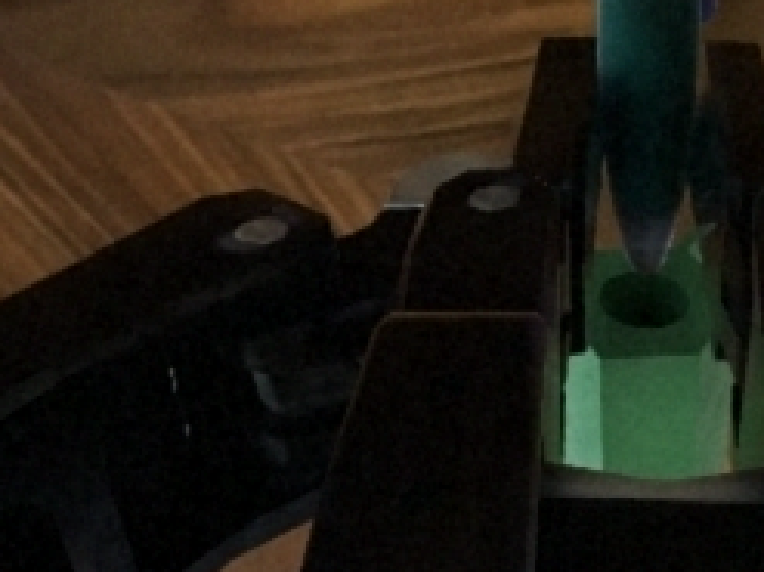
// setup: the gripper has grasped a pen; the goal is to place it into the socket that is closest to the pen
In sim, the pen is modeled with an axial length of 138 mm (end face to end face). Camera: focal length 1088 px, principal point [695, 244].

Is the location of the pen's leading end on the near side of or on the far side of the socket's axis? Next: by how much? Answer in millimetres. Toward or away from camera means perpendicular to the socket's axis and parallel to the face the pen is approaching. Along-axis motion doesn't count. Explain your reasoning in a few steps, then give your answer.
Leading end at [644, 268], socket at [644, 299]
Gap along the axis ≈ 9.8 mm
Pushed straight in, it lands at [644, 321]
Its miss has a component of 21.9 px to the near side
Scale that way ≈ 4.74 px/mm
Offset = 21.9 / 4.74 = 4.6 mm
Answer: 4.6 mm to the near side
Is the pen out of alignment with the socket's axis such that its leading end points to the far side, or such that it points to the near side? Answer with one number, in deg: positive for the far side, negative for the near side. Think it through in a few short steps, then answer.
If it were straight, the pen would be seen about 50° from end-on
It's seen about 43° from end-on
Its rear end leans 50 - 43 = 7° to the near side, so its leading end points to the far side
Answer: +7
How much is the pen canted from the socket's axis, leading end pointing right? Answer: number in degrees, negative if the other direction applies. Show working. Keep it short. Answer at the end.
Leading end at [644, 268]
30 mm back along its center line: [649, 94]
If it were straight, that would be at [646, 76]
The difference has a component of 3.4 px right
At about 8.53 px/mm, that's 3.4 / 8.53 = 0.4 mm
Its rear end leans asin(0.4 / 30) = 1° that way, so its leading end points left
Answer: -1
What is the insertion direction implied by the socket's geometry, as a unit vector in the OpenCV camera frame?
[-0.03, 0.77, 0.63]
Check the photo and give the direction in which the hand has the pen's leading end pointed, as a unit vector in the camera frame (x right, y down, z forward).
[-0.05, 0.69, 0.72]
